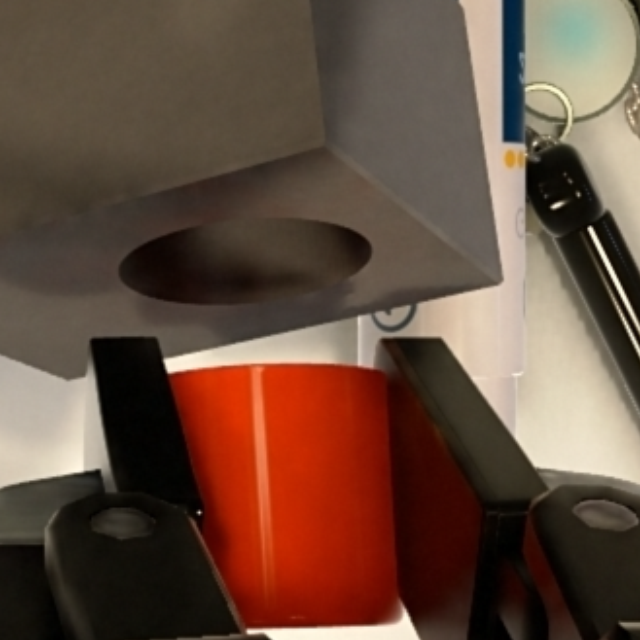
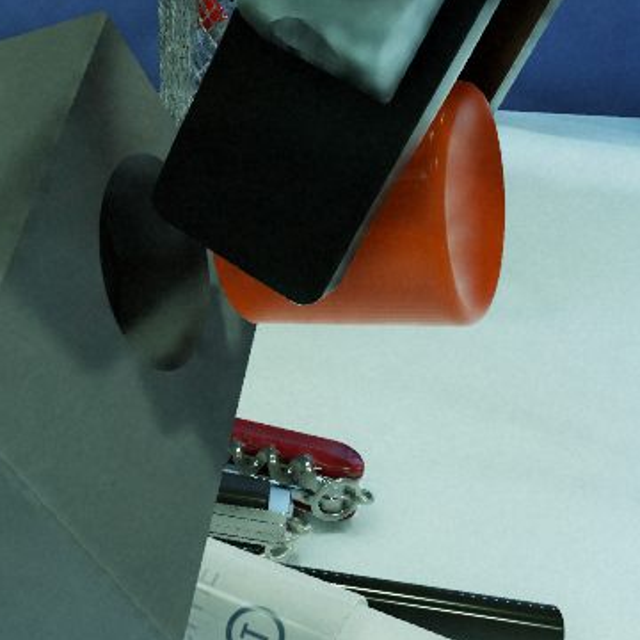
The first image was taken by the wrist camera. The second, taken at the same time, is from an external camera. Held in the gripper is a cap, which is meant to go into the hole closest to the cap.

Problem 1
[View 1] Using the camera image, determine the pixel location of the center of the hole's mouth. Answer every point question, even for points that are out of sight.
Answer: [244, 264]

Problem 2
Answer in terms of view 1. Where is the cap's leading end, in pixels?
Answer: [260, 382]

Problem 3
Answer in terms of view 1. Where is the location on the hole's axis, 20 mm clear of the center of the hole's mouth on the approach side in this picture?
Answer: [260, 440]

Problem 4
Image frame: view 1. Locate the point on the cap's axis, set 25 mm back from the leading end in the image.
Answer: [272, 626]

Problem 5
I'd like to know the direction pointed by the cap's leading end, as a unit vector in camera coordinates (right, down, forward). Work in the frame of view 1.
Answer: [-0.03, -0.98, 0.21]

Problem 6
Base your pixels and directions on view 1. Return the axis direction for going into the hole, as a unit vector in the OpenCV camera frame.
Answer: [-0.06, -0.94, 0.34]

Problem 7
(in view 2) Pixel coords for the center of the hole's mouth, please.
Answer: [158, 261]

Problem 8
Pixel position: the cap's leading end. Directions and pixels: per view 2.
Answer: [256, 210]

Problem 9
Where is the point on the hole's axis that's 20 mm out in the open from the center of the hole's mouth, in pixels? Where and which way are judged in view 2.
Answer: [307, 238]

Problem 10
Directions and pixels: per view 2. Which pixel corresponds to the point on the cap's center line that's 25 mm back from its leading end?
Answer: [474, 204]

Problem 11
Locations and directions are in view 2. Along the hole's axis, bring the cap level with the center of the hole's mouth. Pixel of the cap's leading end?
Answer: [149, 228]

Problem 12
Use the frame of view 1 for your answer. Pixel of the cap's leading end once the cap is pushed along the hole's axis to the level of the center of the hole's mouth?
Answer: [248, 250]

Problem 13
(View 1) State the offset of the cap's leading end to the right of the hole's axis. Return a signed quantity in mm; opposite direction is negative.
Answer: 0.6

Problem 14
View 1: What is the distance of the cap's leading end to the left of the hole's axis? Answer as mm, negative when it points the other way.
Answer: -0.6

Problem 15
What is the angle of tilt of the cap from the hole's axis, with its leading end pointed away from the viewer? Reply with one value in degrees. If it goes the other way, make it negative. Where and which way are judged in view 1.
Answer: -7

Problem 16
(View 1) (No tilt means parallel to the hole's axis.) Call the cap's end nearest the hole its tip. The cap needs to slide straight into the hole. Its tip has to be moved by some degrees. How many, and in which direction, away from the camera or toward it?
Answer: 7 degrees, away from the camera.

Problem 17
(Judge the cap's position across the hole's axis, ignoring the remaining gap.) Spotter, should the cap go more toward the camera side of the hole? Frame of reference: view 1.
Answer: No

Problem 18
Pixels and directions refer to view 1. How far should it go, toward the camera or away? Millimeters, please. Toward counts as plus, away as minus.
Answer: -4.3 mm

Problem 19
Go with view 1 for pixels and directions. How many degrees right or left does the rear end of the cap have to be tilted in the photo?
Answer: 3° right.

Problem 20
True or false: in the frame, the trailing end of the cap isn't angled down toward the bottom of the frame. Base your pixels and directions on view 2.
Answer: False

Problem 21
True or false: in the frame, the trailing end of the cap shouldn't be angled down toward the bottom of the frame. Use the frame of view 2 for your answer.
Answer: True
